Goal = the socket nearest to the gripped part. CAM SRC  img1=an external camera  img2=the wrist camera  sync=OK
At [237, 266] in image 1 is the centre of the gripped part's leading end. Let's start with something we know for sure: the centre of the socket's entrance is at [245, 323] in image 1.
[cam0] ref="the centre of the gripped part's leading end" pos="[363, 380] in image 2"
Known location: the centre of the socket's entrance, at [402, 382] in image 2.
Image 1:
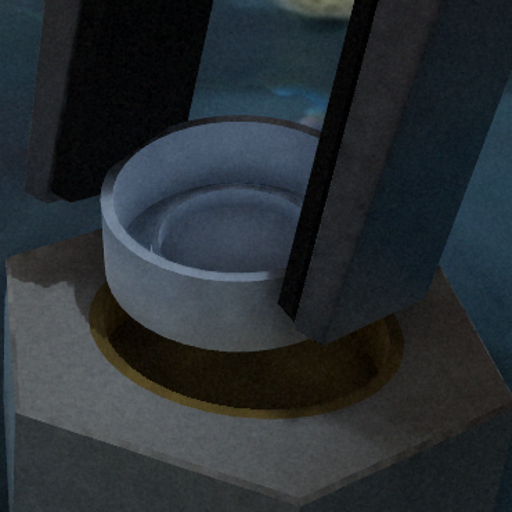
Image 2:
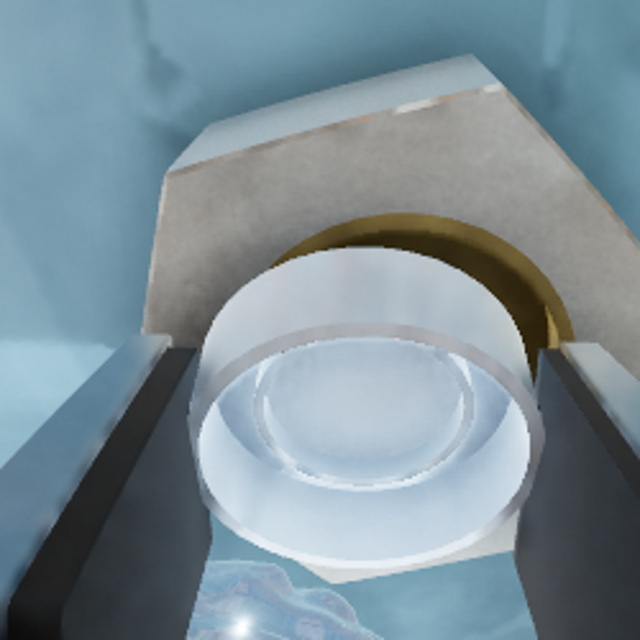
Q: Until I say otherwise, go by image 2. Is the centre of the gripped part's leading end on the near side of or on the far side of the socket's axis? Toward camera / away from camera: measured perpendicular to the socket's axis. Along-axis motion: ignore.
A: near side
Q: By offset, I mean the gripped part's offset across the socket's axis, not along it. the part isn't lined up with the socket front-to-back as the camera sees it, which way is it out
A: forward, toward the camera
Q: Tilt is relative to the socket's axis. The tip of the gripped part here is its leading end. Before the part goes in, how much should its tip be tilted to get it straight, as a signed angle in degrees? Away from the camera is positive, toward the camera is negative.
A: +11°
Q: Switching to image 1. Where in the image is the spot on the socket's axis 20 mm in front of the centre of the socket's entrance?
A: [261, 186]
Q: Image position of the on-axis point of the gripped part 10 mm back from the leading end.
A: [237, 205]
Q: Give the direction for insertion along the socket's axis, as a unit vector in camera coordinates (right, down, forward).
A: [-0.04, 0.86, 0.51]
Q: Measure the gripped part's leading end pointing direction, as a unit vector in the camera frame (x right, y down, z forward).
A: [0.07, 0.77, 0.63]
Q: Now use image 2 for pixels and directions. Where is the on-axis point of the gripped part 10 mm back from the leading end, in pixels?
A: [364, 450]
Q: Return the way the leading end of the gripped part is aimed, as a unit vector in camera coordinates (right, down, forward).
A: [0.00, -0.67, 0.74]
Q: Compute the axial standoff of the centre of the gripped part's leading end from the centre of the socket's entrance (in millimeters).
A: 5.2
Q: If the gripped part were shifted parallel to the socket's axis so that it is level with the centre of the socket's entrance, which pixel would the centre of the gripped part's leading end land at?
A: [364, 356]
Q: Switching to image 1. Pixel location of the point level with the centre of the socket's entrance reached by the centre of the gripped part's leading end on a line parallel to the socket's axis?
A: [233, 300]
